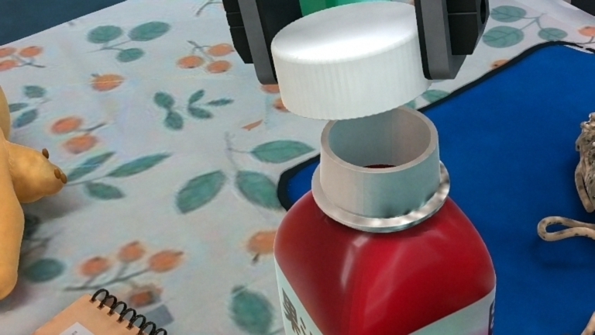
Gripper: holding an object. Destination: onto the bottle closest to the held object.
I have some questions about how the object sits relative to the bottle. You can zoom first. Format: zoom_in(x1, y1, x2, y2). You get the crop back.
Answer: zoom_in(240, 0, 480, 240)
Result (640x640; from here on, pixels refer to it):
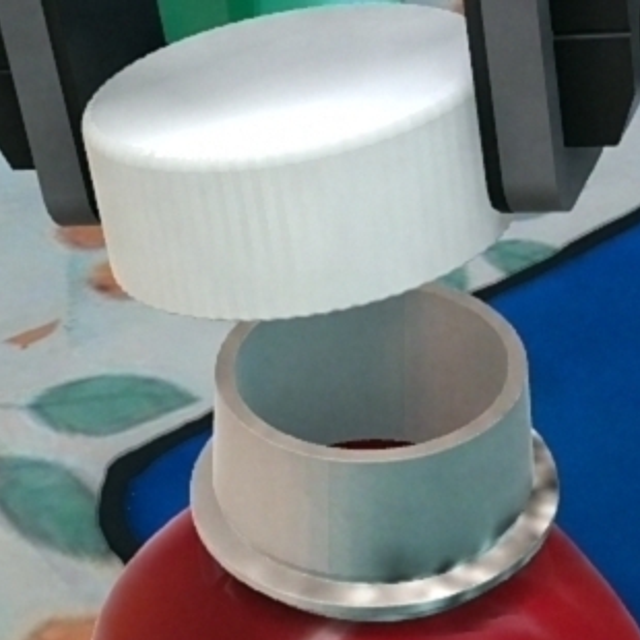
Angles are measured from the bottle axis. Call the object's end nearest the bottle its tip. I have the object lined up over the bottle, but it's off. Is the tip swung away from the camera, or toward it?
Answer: Toward the camera.
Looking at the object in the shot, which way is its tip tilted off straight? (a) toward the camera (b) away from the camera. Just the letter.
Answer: a
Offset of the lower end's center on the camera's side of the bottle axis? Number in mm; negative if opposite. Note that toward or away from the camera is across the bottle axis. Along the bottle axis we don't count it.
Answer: 3.8
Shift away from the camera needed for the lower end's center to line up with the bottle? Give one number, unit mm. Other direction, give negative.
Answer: 3.8
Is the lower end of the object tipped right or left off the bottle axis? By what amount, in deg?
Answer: right, 8°
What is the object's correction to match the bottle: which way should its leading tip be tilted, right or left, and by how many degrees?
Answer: Left, 8 degrees
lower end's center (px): (313, 229)
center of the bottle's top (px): (369, 361)
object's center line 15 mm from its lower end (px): (287, 87)
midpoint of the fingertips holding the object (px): (320, 135)
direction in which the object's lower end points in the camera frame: [0.20, 0.87, 0.46]
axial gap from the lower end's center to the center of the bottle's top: 19.5 mm
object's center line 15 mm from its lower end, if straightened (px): (308, 97)
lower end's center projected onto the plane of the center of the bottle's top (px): (318, 385)
